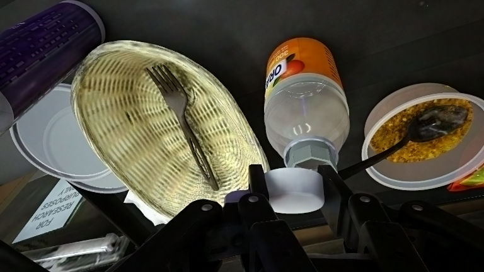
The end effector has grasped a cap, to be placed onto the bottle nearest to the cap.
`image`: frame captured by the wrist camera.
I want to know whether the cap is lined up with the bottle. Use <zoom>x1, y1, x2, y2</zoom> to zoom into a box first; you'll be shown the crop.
<zoom>190, 90, 360, 260</zoom>
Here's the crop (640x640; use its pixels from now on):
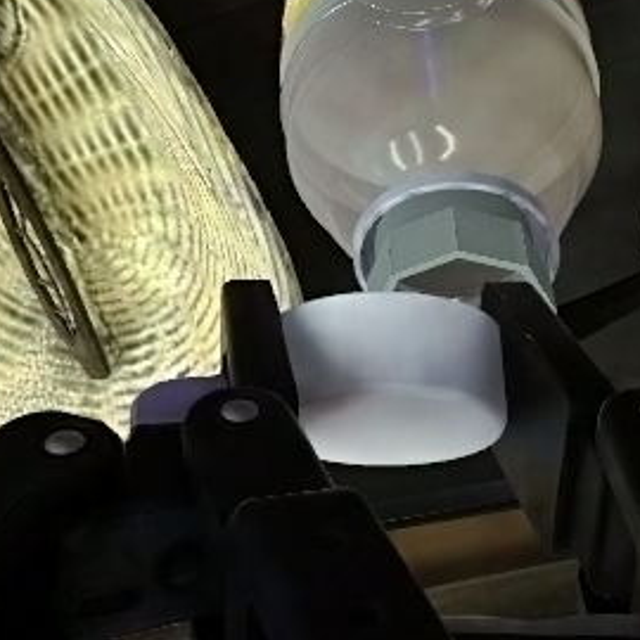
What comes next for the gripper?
Swing the cap's back end 3 degrees right and 21 degrees toward the camera, pivoting on its leading end. Shift the cap 12.4 mm right and 10.6 mm away from the camera. Then slide it straight on.
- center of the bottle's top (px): (462, 319)
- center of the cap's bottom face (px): (380, 338)
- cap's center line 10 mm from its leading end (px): (382, 405)
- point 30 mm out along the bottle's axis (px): (484, 478)
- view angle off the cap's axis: 68 degrees
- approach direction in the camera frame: [0.08, -0.62, 0.78]
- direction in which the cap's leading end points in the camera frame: [0.05, -0.87, 0.50]
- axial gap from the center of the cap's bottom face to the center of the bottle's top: 12.9 mm
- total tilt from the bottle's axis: 22 degrees
